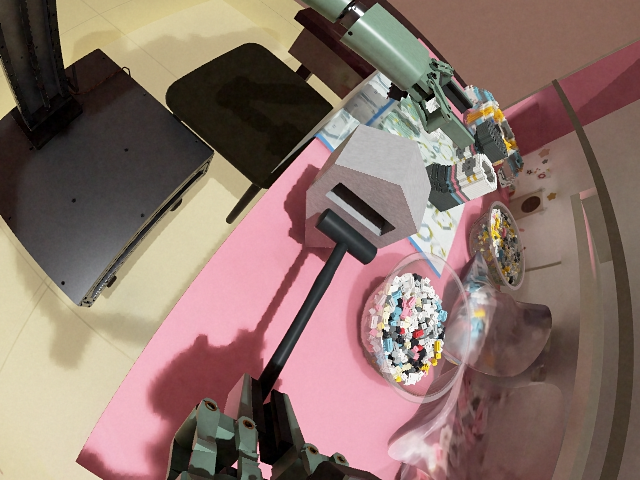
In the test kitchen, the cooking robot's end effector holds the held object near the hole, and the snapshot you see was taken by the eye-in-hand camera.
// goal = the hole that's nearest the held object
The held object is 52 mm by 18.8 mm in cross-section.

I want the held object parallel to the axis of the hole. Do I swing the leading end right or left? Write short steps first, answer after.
Leading end at [351, 228]
50 mm back along its center line: [323, 280]
If it were straight, that would be at [326, 280]
The difference has a component of 2.9 px left
At about 1.39 px/mm, that's 2.9 / 1.39 = 2.1 mm
Its tail end leans asin(2.1 / 50) = 2° that way, so its leading end points right
So: left

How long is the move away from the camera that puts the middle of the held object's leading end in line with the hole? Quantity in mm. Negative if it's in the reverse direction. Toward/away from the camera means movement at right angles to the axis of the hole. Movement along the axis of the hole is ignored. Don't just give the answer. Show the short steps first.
Leading end at [351, 228], hole at [360, 211]
Gap along the axis ≈ 6.7 mm
Pushed straight in, it lands at [354, 222]
Its miss has a component of 12.5 px farther from the camera
Scale that way ≈ 0.75 px/mm
Offset = 12.5 / 0.75 = 16.7 mm
So: -16.7

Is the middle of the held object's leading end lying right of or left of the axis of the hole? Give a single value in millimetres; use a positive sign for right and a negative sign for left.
-0.8

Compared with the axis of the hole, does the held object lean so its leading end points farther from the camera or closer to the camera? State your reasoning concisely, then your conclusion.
Leading end at [351, 228]
50 mm back along its center line: [323, 280]
If it were straight, that would be at [326, 280]
The difference has a component of 1.7 px farther from the camera
At about 0.52 px/mm, that's 1.7 / 0.52 = 3.3 mm
Its tail end leans asin(3.3 / 50) = 4° that way, so its leading end points closer to the camera
So: closer

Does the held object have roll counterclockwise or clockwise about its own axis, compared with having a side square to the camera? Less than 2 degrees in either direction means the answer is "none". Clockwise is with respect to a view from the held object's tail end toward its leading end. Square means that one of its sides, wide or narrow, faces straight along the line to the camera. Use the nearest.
clockwise

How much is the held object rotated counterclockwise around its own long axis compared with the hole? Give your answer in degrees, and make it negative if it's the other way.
-1
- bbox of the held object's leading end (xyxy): [325, 206, 376, 247]
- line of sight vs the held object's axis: 60 degrees
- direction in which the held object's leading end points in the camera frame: [0.46, -0.78, 0.42]
